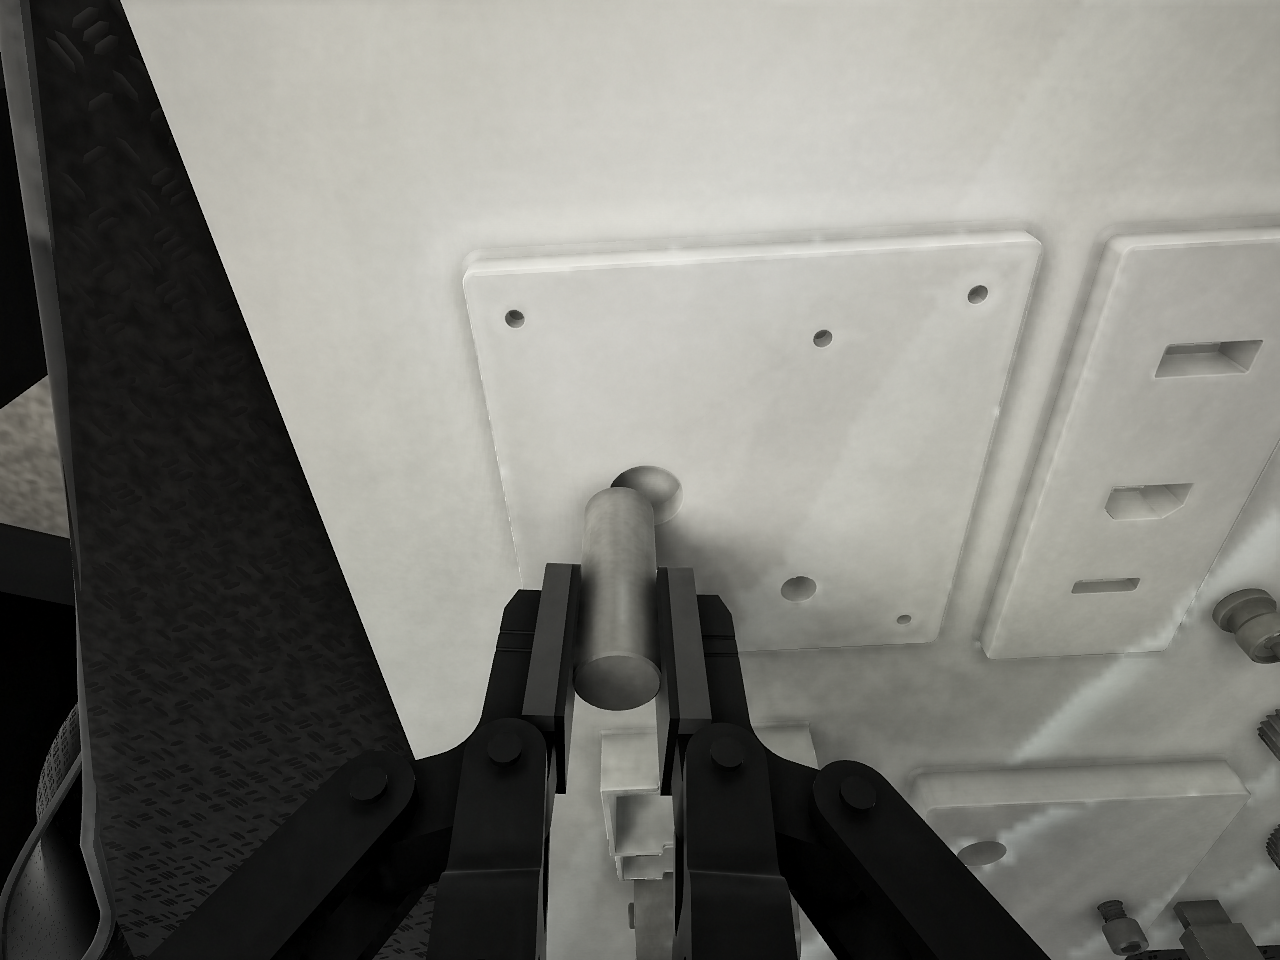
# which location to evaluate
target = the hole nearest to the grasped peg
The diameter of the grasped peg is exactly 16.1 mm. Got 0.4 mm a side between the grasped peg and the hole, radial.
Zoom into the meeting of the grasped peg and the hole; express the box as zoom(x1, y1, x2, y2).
zoom(480, 410, 780, 710)
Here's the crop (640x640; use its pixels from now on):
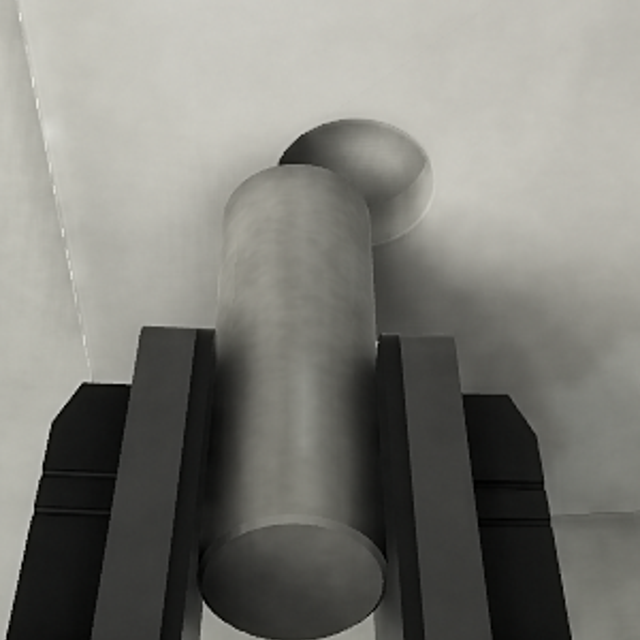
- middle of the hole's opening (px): (353, 185)
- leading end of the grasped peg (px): (296, 220)
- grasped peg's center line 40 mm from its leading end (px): (293, 498)
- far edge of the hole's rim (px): (353, 247)
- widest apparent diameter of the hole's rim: 158 px
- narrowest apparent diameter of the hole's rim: 126 px
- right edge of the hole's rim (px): (433, 184)
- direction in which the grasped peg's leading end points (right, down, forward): [-0.02, -0.58, 0.82]
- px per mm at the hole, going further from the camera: 7.4
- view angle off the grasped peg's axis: 37.9 degrees
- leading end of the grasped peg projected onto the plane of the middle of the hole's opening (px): (296, 215)
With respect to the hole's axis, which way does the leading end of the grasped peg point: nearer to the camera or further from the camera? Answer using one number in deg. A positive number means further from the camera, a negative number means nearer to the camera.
0.3
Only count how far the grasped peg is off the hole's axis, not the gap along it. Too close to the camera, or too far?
Too far.
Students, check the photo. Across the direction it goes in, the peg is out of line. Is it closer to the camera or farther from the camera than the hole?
Farther
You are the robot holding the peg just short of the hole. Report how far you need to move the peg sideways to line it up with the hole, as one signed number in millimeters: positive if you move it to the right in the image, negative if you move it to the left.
+6.3 mm
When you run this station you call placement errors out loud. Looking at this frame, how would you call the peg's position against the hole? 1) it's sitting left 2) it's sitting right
1
